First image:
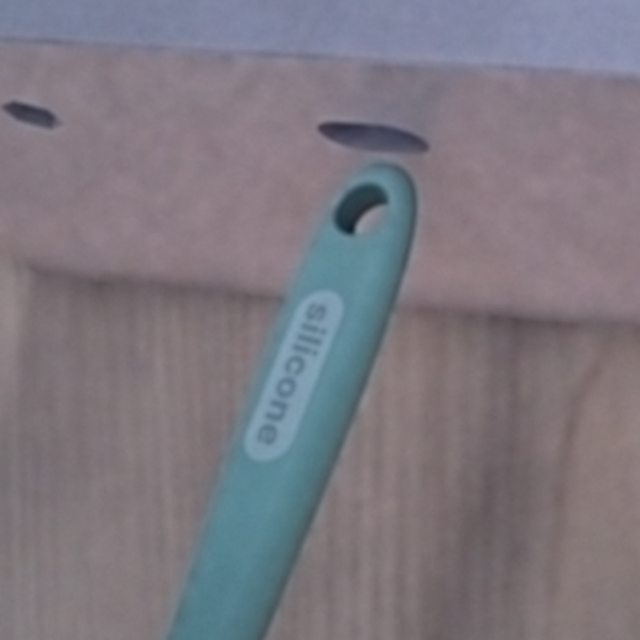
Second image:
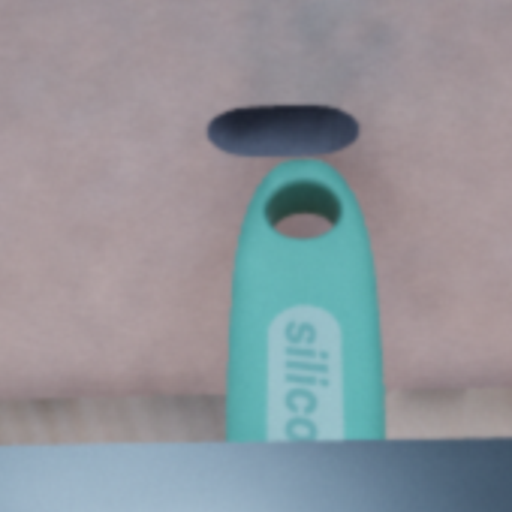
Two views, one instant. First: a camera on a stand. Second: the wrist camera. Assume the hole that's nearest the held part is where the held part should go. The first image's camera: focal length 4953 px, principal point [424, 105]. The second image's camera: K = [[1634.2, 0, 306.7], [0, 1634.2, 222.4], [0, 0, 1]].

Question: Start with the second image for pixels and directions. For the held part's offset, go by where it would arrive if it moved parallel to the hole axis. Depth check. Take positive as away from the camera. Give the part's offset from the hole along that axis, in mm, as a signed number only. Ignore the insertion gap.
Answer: +2.7
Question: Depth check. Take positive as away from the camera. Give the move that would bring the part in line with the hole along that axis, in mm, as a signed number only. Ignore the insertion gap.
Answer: -2.7
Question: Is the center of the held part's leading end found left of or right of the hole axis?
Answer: Right
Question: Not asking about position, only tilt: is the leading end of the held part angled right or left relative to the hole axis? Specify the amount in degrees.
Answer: 0°
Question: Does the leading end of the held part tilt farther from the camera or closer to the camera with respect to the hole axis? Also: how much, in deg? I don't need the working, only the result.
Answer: Farther, 6°
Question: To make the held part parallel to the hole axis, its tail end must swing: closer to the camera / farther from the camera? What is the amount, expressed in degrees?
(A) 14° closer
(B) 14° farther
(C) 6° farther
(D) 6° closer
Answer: C
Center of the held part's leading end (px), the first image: [391, 165]
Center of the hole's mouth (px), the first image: [373, 138]
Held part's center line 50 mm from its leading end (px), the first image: [261, 515]
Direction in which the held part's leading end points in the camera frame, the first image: [0.32, -0.86, 0.40]
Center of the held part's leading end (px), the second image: [303, 166]
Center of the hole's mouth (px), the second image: [283, 131]
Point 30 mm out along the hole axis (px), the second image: [286, 391]
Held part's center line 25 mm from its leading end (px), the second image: [305, 367]
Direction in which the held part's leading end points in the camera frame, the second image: [-0.01, -0.79, 0.61]
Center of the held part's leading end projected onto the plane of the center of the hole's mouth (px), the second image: [302, 145]
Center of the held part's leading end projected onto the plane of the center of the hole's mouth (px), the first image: [396, 147]
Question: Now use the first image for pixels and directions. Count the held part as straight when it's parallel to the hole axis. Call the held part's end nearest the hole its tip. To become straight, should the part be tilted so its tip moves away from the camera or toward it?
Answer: It should be tilted so its tip moves toward the camera.
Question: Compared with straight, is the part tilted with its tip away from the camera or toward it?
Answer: It's tilted with its tip away from the camera.
